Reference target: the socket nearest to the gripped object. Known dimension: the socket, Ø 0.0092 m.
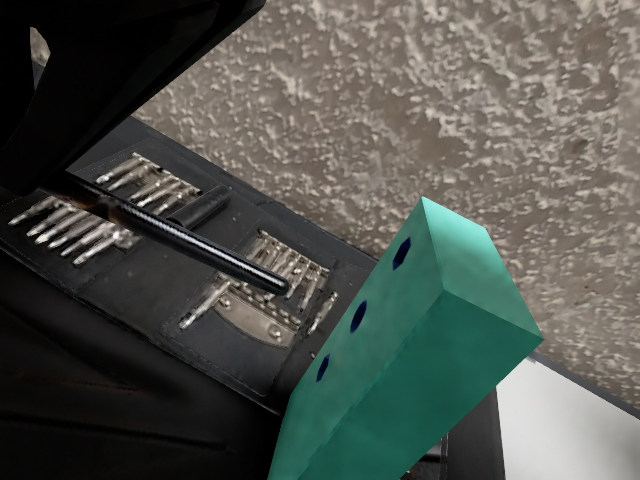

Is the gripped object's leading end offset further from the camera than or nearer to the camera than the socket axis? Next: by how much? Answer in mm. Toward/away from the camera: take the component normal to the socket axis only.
further, 1.7 mm
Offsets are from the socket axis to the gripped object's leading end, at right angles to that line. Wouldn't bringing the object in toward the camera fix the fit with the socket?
Yes
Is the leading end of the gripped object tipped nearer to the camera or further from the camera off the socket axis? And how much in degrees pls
nearer, 1°
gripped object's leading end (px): (289, 290)
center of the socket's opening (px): (358, 316)
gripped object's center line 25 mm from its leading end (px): (206, 251)
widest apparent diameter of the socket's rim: 34 px
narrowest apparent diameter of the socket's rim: 9 px
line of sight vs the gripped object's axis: 87°
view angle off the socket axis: 75°
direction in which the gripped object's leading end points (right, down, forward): [0.90, 0.43, 0.07]
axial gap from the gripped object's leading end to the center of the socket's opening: 20.4 mm
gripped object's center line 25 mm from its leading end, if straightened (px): (206, 251)
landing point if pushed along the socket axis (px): (354, 321)
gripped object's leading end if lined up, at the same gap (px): (292, 284)
